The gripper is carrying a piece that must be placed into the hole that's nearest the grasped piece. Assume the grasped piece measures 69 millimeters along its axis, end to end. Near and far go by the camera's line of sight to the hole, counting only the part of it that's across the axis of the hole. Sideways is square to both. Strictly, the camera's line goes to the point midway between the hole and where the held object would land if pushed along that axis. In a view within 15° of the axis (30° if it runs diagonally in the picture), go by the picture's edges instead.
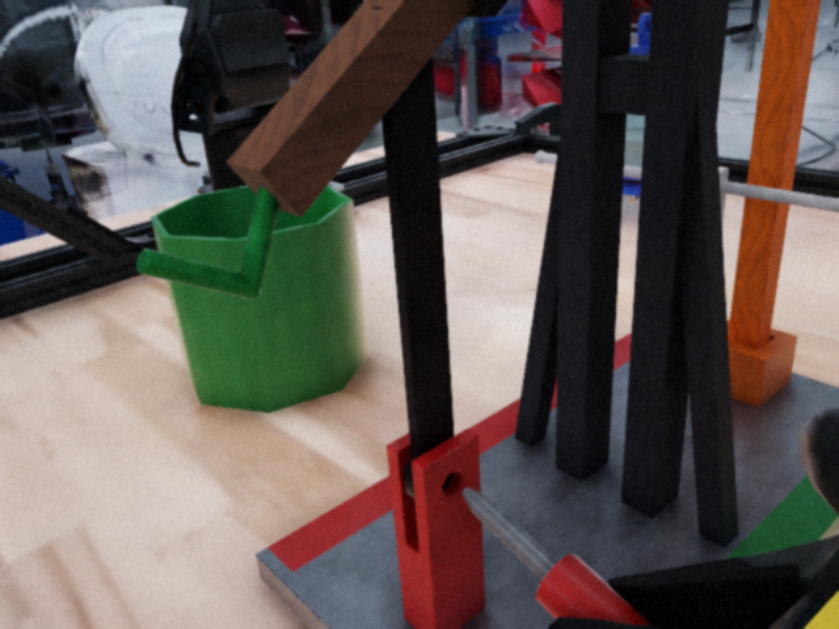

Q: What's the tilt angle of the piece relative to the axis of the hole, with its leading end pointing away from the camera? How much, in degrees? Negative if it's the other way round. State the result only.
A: -11

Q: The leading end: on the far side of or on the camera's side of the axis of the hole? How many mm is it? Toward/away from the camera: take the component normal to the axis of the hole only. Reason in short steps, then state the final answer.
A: Leading end at (464, 490), hole at (453, 485)
Gap along the axis ≈ 8.2 mm
Pushed straight in, it lands at (444, 477)
Its miss has a component of 12.0 px towards the camera
Scale that way ≈ 2.09 px/mm
Offset = 12.0 / 2.09 = 5.7 mm
Final answer: 5.7 mm to the camera's side
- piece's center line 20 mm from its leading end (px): (517, 540)
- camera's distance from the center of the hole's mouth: 21.7 cm
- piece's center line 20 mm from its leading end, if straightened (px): (519, 525)
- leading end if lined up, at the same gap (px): (474, 498)
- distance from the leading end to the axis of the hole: 5.7 mm
